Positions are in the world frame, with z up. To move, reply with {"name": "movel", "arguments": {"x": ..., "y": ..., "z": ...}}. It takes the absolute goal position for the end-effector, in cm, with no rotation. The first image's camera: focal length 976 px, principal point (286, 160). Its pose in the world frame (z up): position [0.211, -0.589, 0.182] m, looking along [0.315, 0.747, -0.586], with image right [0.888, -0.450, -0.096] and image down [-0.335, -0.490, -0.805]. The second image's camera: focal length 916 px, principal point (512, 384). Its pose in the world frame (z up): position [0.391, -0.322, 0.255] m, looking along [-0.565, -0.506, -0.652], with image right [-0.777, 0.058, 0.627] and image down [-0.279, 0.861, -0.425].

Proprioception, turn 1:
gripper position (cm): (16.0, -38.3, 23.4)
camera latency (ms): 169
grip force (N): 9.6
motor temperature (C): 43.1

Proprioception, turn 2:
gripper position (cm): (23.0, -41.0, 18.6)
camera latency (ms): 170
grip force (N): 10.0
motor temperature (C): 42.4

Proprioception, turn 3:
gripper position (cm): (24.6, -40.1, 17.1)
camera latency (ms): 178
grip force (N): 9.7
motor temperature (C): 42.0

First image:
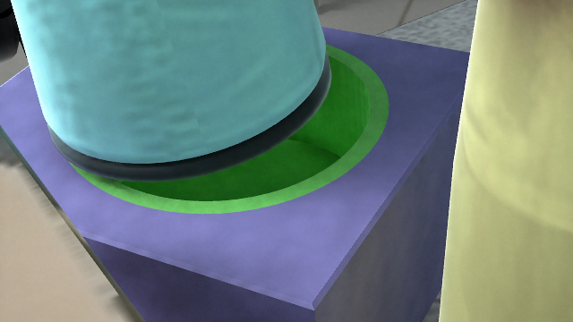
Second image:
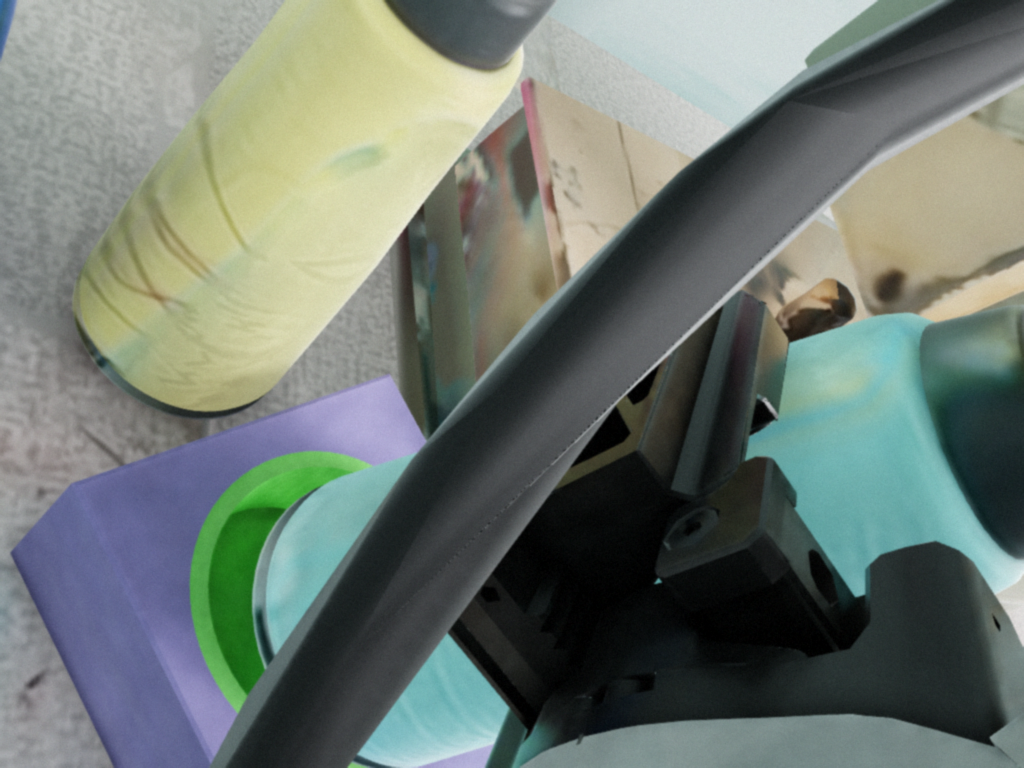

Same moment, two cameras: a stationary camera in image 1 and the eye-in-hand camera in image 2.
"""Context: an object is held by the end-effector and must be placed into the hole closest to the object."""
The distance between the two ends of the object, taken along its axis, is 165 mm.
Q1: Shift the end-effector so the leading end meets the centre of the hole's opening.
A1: {"name": "movel", "arguments": {"x": 25.2, "y": -40.5, "z": 16.7}}
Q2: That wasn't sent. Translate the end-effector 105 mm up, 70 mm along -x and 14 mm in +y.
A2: {"name": "movel", "arguments": {"x": 17.6, "y": -38.7, "z": 27.6}}
